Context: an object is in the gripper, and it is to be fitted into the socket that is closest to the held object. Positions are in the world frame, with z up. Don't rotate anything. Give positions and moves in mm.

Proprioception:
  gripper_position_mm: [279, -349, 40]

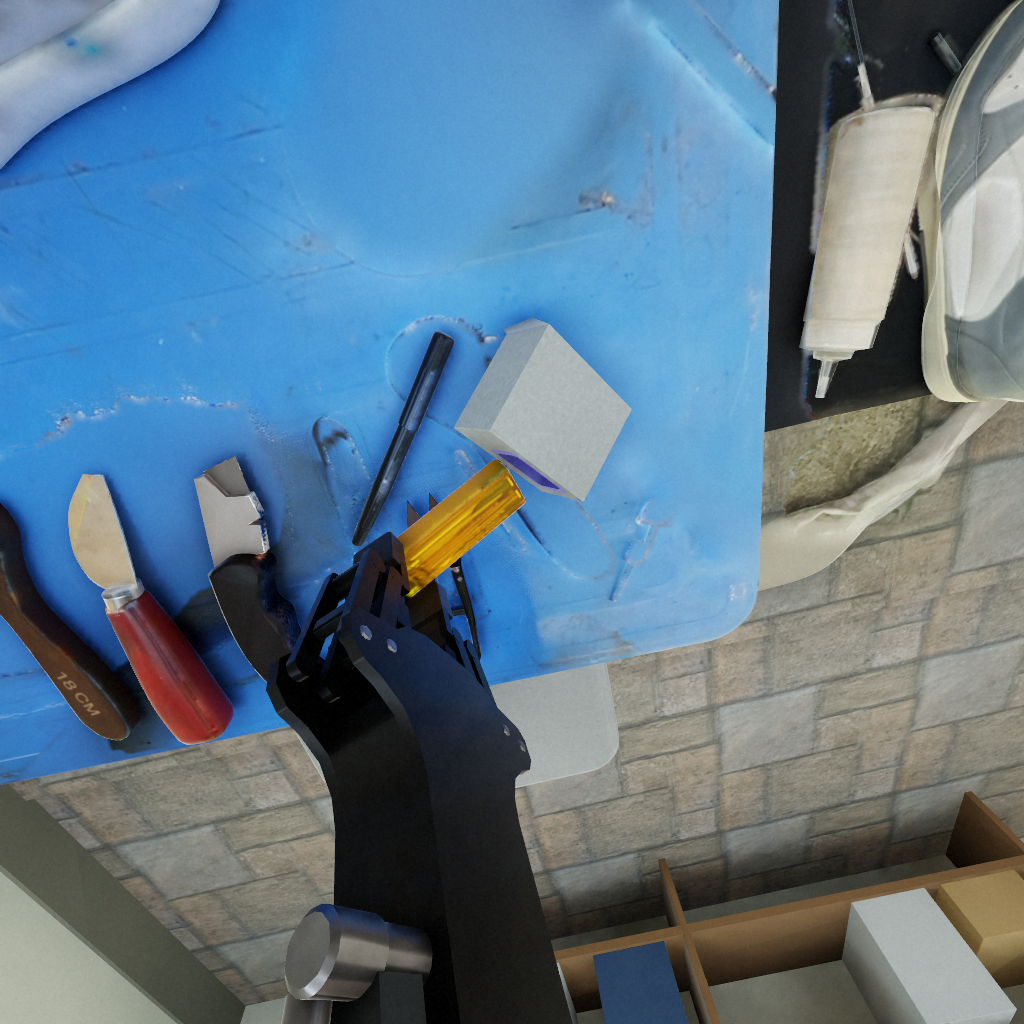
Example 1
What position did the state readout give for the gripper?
[279, -349, 40]
